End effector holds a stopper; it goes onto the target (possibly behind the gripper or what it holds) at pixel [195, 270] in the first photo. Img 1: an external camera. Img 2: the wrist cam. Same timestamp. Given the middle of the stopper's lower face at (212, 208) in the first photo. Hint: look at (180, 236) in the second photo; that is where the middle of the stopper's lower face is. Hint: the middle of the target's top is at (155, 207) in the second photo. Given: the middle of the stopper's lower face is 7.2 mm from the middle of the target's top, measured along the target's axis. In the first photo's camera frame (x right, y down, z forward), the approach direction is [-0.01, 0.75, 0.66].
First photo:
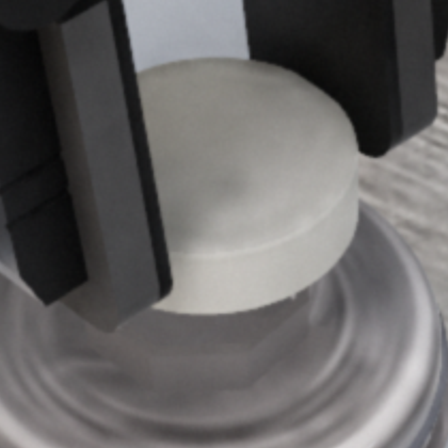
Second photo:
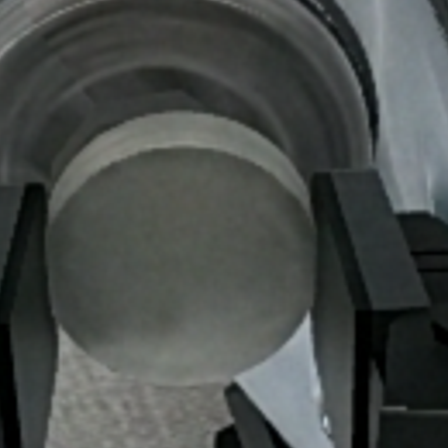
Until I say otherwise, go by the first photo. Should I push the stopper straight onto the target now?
No. Tilt the stopper's back end 2° right and 2° to the near side, pivoting on its leading end. Shift the stopper 1.8 mm left and 2.0 mm to the near side. Then slide it straight on.
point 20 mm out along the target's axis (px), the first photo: (192, 131)
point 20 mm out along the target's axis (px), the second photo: (158, 305)
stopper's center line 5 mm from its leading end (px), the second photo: (181, 258)
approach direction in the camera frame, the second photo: [-0.03, -0.61, 0.79]
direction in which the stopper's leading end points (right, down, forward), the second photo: [-0.02, -0.56, 0.83]
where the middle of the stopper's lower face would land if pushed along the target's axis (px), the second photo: (178, 203)
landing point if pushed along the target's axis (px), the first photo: (212, 256)
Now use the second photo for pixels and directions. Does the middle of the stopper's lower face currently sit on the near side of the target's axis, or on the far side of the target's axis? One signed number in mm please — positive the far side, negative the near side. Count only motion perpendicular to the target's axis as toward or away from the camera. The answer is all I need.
-0.4
